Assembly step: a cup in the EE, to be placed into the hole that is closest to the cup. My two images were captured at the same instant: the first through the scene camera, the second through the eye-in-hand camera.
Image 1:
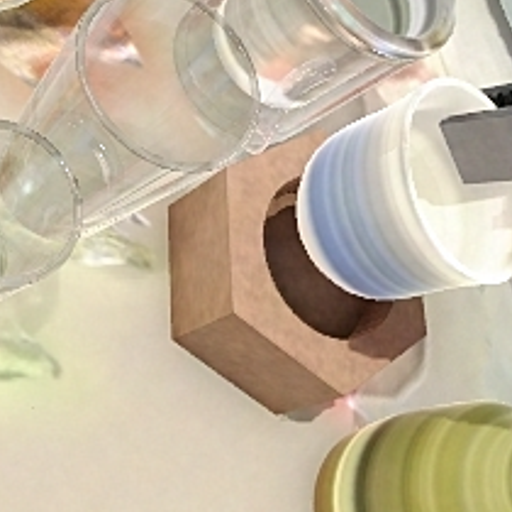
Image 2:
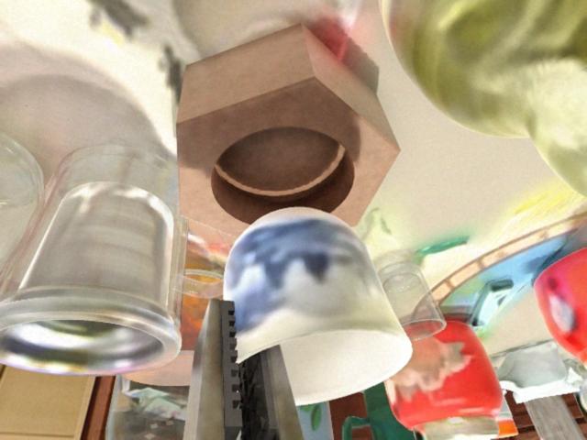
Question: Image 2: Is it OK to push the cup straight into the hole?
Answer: No. Tilt the cup's tail end 3.3° left and 4.6° away from the camera, pivoting on its leading end. Shift the cup 13.2 mm toward the camera. Then slide it straight in.
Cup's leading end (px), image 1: [340, 224]
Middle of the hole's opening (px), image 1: [333, 255]
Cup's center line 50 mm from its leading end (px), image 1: [455, 184]
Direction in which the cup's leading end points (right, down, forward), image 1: [-0.67, 0.23, 0.70]
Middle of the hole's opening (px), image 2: [283, 185]
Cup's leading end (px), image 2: [291, 239]
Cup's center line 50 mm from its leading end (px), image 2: [312, 351]
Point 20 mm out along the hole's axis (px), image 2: [288, 221]
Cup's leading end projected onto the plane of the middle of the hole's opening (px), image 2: [287, 204]
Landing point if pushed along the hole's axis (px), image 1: [305, 242]
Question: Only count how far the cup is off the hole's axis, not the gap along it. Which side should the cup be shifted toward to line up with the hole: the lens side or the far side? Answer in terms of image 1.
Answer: the far side
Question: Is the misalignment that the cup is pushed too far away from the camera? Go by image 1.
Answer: No
